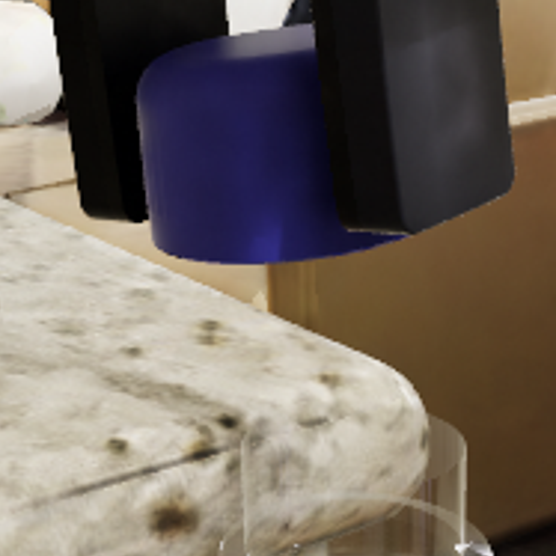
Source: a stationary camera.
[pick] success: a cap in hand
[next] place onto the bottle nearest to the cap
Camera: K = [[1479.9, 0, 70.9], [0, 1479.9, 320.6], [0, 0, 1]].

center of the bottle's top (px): [351, 443]
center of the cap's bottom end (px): [294, 224]
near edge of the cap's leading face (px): [292, 263]
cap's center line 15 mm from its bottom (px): [280, 88]
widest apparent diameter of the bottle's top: 221 px
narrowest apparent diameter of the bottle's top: 88 px
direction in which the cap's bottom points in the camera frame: [0.14, 0.95, 0.29]
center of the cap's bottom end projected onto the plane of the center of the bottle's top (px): [302, 451]
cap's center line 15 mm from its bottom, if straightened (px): [290, 87]

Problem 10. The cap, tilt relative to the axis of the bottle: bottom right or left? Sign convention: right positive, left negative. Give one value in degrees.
4

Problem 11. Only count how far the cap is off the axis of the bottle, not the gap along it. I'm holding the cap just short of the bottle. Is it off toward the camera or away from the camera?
It's off toward the camera.

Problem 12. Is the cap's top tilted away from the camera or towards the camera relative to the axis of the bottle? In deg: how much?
1° away
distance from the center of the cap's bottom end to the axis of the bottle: 6 mm
